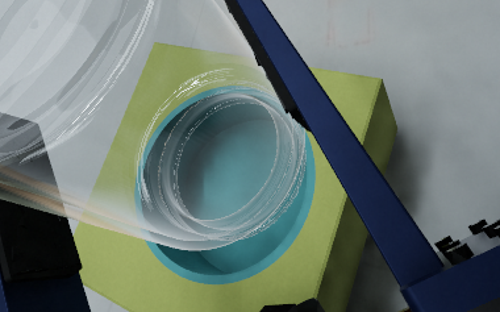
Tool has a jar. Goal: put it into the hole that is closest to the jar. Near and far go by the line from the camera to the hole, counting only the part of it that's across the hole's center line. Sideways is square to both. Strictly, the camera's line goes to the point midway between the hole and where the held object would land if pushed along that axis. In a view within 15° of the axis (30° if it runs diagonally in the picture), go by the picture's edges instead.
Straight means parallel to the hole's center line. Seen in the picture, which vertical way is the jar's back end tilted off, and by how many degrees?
Up, 3°
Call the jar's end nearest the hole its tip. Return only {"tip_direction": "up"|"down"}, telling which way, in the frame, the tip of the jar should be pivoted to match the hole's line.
{"tip_direction": "up"}
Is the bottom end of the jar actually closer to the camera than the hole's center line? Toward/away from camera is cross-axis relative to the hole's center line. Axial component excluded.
yes
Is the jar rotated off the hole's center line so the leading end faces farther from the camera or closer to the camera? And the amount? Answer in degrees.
4° closer
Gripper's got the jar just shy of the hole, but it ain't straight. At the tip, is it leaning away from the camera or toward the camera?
Toward
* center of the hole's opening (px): (217, 177)
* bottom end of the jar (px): (234, 164)
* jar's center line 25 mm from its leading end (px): (204, 142)
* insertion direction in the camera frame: [0.42, 0.33, 0.84]
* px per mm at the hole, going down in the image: 2.4
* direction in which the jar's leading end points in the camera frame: [0.45, 0.40, 0.80]
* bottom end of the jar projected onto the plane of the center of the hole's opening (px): (237, 166)
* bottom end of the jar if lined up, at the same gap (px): (214, 176)
